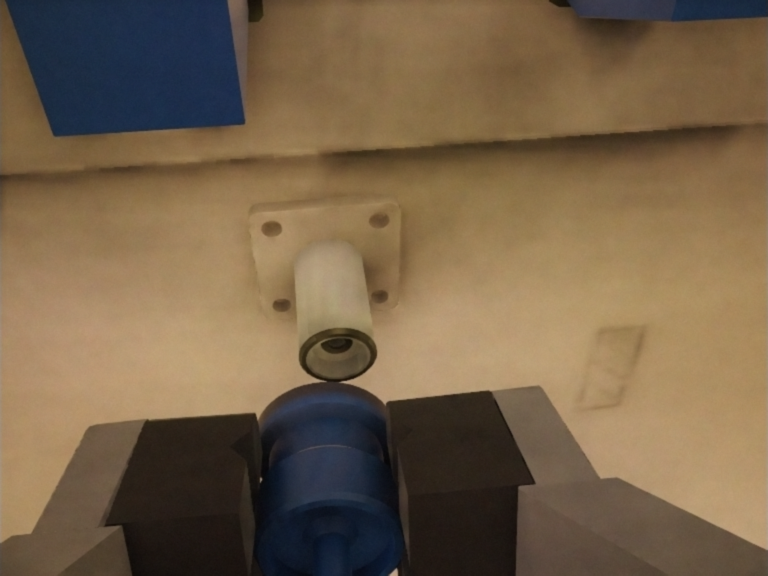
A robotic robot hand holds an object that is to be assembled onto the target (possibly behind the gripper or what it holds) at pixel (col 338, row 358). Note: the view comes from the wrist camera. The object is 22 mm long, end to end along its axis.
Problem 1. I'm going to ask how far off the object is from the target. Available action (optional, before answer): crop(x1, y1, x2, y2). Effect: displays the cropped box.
crop(160, 226, 510, 576)
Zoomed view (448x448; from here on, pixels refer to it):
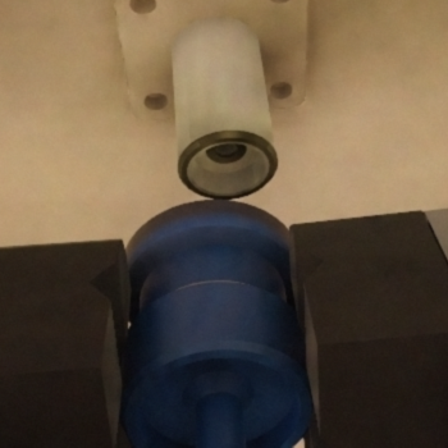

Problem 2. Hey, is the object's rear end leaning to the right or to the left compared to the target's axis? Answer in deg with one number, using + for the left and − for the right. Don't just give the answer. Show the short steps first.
Leading end at [211, 266]
10 mm back along its center line: [216, 361]
If it were straight, that would be at [220, 379]
The difference has a component of 2.2 px to the left
At about 13.84 px/mm, that's 2.2 / 13.84 = 0.2 mm
Its rear end leans asin(0.2 / 10) = 1° that way, so its leading end points to the right
Answer: +1

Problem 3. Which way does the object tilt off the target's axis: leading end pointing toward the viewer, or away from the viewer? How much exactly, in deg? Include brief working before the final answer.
Leading end at [211, 266]
10 mm back along its center line: [216, 361]
If it were straight, that would be at [220, 379]
The difference has a component of 15.3 px toward the viewer
At about 7.05 px/mm, that's 15.3 / 7.05 = 2.2 mm
Its rear end leans asin(2.2 / 10) = 13° that way, so its leading end points away from the viewer
Answer: 13° away

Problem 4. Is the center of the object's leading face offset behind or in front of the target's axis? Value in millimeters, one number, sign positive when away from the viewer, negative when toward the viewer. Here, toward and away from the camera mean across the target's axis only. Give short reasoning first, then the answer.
Leading end at [211, 266], target at [228, 169]
Gap along the axis ≈ 6.7 mm
Pushed straight on, it lands at [206, 201]
Its miss has a component of 29.3 px away from the viewer
Scale that way ≈ 7.63 px/mm
Offset = 29.3 / 7.63 = 3.8 mm
Answer: +3.8

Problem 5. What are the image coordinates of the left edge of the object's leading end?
[120, 275]

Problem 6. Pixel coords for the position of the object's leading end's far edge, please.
[217, 330]

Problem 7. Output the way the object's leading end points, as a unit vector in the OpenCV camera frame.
[-0.10, -0.51, 0.85]
